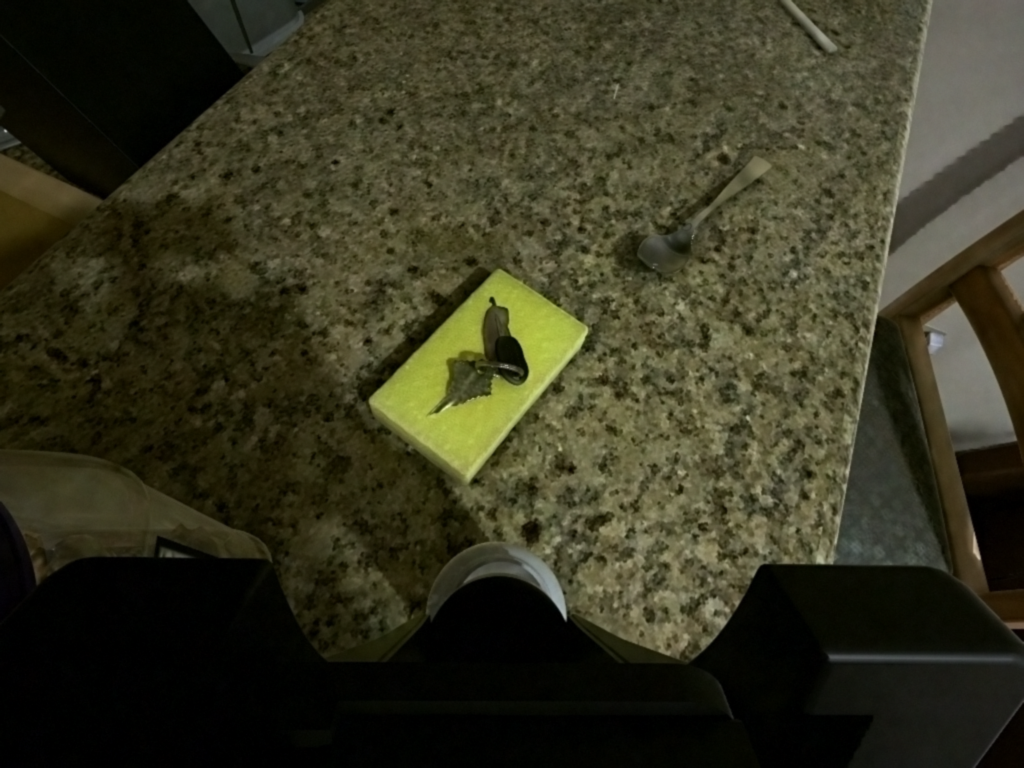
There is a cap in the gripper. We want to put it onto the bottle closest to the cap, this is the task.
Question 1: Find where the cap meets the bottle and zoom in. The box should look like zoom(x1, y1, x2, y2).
zoom(300, 448, 620, 768)
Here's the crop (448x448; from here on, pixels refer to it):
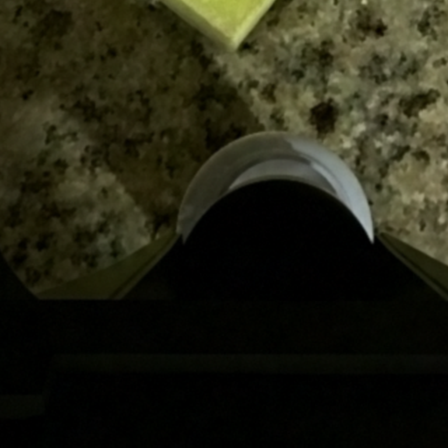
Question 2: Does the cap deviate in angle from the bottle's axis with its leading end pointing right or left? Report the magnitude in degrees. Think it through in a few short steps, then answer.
Leading end at (278, 275)
10 mm back along its center line: (278, 286)
If it were straight, that would be at (281, 275)
The difference has a component of 3.2 px left
At about 5.05 px/mm, that's 3.2 / 5.05 = 0.6 mm
Its rear end leans asin(0.6 / 10) = 3° that way, so its leading end points right
Answer: right, 3 degrees
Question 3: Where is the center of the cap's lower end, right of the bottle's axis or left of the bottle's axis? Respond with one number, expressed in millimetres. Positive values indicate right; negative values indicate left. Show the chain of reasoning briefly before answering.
Leading end at (278, 275), bottle at (281, 226)
Gap along the axis ≈ 8.0 mm
Pushed straight on, it lands at (276, 275)
Its miss has a component of 5.2 px left
Scale that way ≈ 4.49 px/mm
Offset = 5.2 / 4.49 = 1.2 mm
Answer: -1.2
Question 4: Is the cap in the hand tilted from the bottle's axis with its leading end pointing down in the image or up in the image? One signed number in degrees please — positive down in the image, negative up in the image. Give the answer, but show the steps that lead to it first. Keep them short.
Leading end at (278, 275)
10 mm back along its center line: (278, 286)
If it were straight, that would be at (281, 275)
The difference has a component of 11.6 px down in the image
At about 5.64 px/mm, that's 11.6 / 5.64 = 2.1 mm
Its rear end leans asin(2.1 / 10) = 12° that way, so its leading end points up in the image
Answer: -12
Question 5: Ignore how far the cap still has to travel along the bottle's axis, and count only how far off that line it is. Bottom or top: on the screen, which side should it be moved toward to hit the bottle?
top
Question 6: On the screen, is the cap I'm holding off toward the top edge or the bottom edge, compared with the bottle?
bottom
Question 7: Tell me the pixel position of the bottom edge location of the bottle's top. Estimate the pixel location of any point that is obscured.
(281, 306)
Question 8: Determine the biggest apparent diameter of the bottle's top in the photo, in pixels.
153 px
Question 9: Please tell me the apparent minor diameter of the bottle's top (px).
139 px
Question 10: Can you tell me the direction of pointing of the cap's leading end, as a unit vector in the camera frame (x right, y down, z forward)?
[-0.02, 0.24, 0.97]
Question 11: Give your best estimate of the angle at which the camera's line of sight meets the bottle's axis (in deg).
5 degrees
